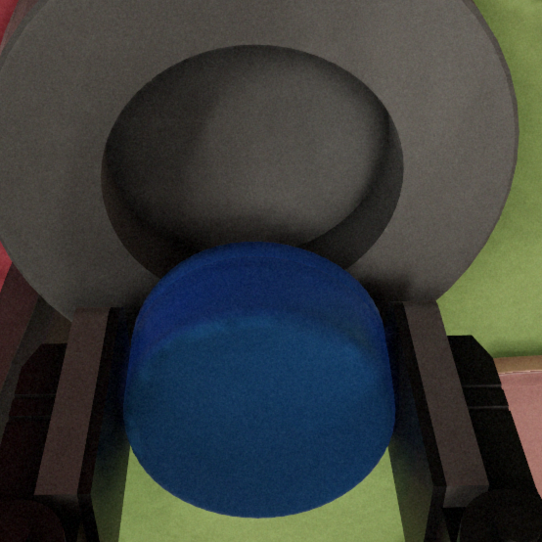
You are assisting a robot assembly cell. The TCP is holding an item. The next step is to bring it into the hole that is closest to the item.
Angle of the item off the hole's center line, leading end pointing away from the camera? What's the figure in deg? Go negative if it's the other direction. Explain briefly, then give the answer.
Leading end at [258, 348]
10 mm back along its center line: [258, 387]
If it were straight, that would be at [263, 393]
The difference has a component of 6.1 px towards the camera
At about 4.54 px/mm, that's 6.1 / 4.54 = 1.3 mm
Its back end leans asin(1.3 / 10) = 7° that way, so its leading end points away from the camera
Answer: 7
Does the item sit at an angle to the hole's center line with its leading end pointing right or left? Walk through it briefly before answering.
Leading end at [258, 348]
10 mm back along its center line: [258, 387]
If it were straight, that would be at [263, 393]
The difference has a component of 3.5 px left
At about 6.57 px/mm, that's 3.5 / 6.57 = 0.5 mm
Its back end leans asin(0.5 / 10) = 3° that way, so its leading end points right
Answer: Right
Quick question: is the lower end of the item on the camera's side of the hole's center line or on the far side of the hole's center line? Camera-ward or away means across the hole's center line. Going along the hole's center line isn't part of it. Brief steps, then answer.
Leading end at [258, 348], hole at [252, 186]
Gap along the axis ≈ 3.5 mm
Pushed straight in, it lands at [256, 333]
Its miss has a component of 145.7 px away from the camera
Scale that way ≈ 5.09 px/mm
Offset = 145.7 / 5.09 = 28.6 mm
Answer: Far side
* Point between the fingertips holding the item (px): [256, 372]
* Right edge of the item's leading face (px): [384, 338]
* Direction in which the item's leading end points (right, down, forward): [0.00, -0.55, 0.83]
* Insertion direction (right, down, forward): [-0.07, -0.65, 0.75]
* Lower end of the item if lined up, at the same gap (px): [254, 200]
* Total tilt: 8°
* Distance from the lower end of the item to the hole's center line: 28.7 mm
